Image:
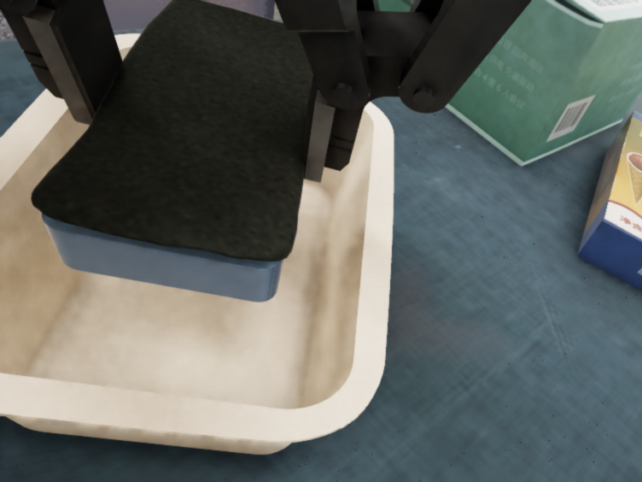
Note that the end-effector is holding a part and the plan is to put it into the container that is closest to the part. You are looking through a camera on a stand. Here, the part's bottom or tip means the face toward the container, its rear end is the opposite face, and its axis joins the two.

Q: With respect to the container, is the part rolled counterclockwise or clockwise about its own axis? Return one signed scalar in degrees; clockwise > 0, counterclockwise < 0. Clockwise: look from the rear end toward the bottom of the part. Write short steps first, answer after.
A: Across its bottom, its midline runs from (125, 136) to (301, 179)
Matched to the container, that would run from (125, 135) to (301, 179)
So it's rolled about 0°
=> 0
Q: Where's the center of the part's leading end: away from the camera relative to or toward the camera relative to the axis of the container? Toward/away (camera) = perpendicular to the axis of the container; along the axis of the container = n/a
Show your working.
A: Bottom at (217, 158), container at (215, 186)
Gap along the axis ≈ 6.8 mm
Pushed straight in, it lands at (216, 175)
Its miss has a component of 10.8 px away from the camera
Scale that way ≈ 1.94 px/mm
Offset = 10.8 / 1.94 = 5.6 mm
=> Away
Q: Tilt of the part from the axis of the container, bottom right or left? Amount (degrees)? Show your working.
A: Bottom at (217, 158)
20 mm back along its center line: (215, 104)
If it were straight, that would be at (217, 101)
The difference has a component of 1.9 px left
At about 3.75 px/mm, that's 1.9 / 3.75 = 0.5 mm
Its rear end leans asin(0.5 / 20) = 1° that way, so its bottom points right
=> Right, 1 degree
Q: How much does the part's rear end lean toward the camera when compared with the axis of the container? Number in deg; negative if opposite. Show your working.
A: If it were straight, the part would be seen about 54° from end-on
It's seen about 49° from end-on
Its rear end leans 54 - 49 = 5° toward the camera, so its bottom points away from the camera
=> 5
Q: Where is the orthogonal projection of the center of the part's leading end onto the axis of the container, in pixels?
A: (215, 169)
